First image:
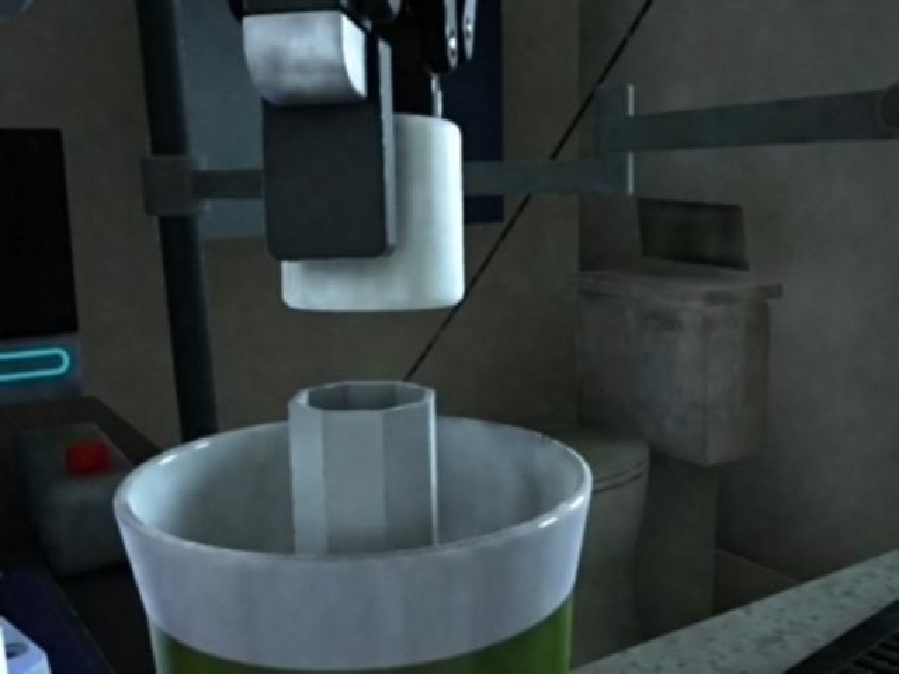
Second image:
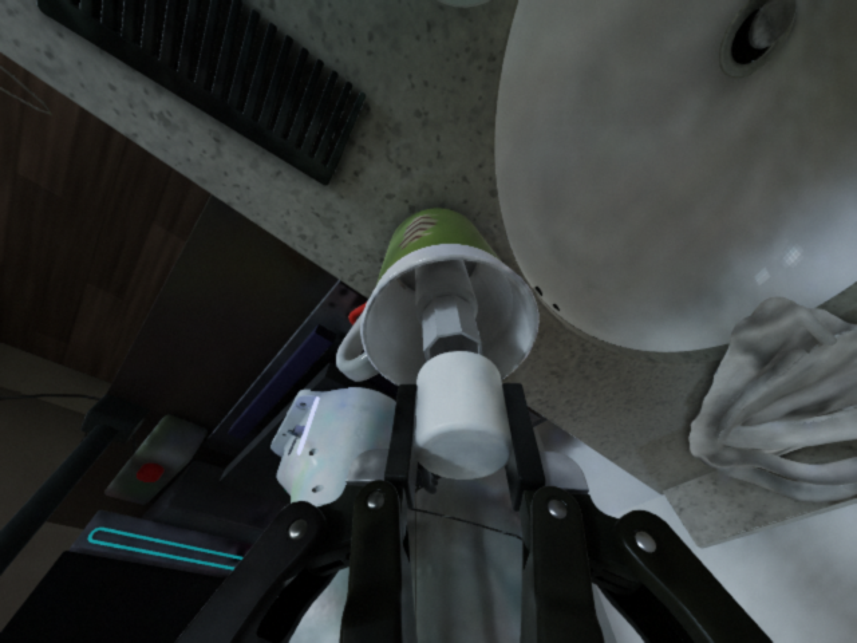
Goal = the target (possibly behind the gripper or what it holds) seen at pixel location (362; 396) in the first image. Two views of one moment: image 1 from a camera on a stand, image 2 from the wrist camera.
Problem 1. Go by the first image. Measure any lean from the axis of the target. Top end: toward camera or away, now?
away

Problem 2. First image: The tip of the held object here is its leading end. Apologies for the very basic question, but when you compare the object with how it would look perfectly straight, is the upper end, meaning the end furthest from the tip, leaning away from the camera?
Yes

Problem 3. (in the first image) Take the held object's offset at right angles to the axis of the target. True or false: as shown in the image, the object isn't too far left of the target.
True

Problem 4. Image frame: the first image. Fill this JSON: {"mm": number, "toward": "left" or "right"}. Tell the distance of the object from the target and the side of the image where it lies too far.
{"mm": 2.8, "toward": "right"}

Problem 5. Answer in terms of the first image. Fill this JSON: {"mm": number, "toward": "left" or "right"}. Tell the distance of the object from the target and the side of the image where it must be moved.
{"mm": 2.8, "toward": "left"}
